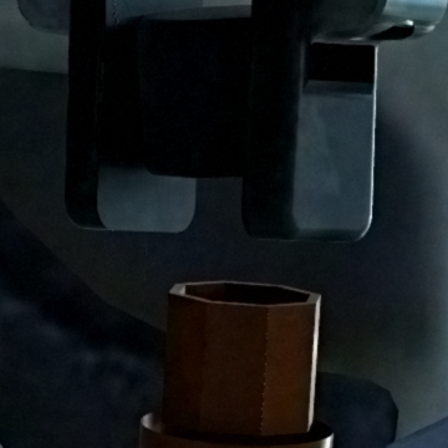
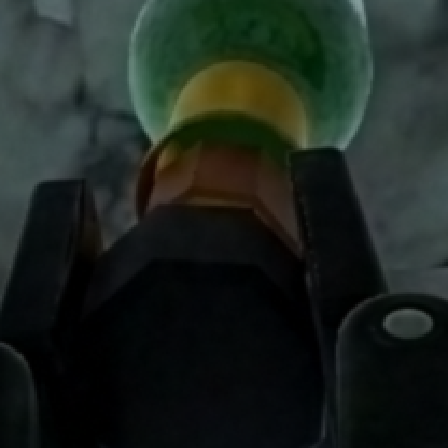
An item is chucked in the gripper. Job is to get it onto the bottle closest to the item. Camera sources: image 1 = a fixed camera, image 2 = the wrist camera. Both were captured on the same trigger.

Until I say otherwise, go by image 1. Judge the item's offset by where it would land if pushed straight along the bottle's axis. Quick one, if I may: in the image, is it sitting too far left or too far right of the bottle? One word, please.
left
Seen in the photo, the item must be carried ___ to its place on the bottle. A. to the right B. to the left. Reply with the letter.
A
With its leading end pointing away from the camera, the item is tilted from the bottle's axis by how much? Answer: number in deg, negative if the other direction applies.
0
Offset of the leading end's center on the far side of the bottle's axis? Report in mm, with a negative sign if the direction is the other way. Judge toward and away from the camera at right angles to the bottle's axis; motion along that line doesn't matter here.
-2.6
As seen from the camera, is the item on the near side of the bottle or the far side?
near
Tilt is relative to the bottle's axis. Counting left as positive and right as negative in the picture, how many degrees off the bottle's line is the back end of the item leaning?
7°
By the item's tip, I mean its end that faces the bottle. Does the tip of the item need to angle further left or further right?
Further left
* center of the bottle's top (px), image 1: (245, 293)
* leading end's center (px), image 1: (238, 167)
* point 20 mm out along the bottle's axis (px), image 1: (253, 150)
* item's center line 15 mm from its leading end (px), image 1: (232, 59)
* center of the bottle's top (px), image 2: (216, 262)
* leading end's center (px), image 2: (201, 303)
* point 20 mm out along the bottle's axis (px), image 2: (204, 338)
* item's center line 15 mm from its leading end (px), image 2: (201, 359)
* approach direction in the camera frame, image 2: [0.18, -0.18, 0.97]
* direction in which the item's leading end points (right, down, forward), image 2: [0.10, -0.10, 0.99]
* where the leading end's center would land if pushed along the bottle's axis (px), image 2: (212, 239)
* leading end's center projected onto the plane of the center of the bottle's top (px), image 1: (231, 295)
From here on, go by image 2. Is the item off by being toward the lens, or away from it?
Toward the lens, 3.1 mm.
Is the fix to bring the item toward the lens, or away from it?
Away from the lens, 3.1 mm.
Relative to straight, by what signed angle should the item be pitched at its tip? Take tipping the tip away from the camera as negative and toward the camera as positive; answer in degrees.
+6°
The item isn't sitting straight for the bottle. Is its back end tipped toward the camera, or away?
Toward
